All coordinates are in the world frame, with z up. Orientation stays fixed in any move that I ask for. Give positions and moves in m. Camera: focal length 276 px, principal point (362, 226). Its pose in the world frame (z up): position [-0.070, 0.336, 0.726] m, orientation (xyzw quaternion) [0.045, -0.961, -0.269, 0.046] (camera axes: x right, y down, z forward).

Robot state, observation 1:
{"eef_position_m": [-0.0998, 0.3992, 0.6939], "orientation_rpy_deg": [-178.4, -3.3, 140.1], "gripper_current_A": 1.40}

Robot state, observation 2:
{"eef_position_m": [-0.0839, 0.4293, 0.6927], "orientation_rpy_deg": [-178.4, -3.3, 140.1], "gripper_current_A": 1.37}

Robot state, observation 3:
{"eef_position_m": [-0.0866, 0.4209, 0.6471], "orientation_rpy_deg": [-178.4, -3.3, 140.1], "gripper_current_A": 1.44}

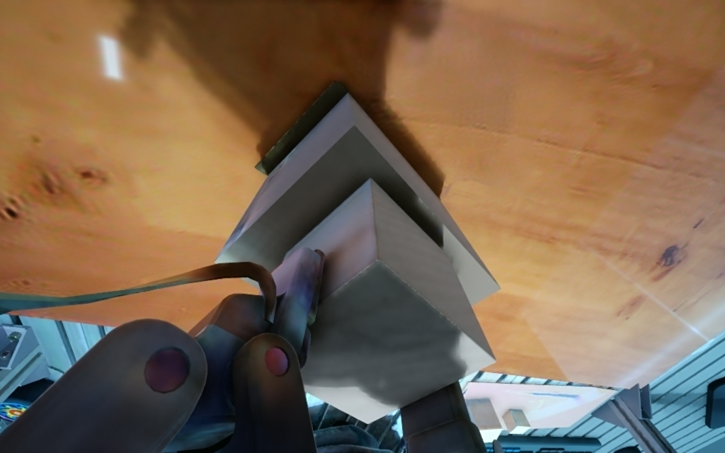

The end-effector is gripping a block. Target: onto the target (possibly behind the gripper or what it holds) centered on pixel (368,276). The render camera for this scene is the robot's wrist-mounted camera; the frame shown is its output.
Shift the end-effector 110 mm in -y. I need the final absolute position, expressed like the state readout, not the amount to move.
[-0.0866, 0.3109, 0.6471]
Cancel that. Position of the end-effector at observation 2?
[-0.0839, 0.4293, 0.6927]
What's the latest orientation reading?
[-178.4, -3.3, 140.1]
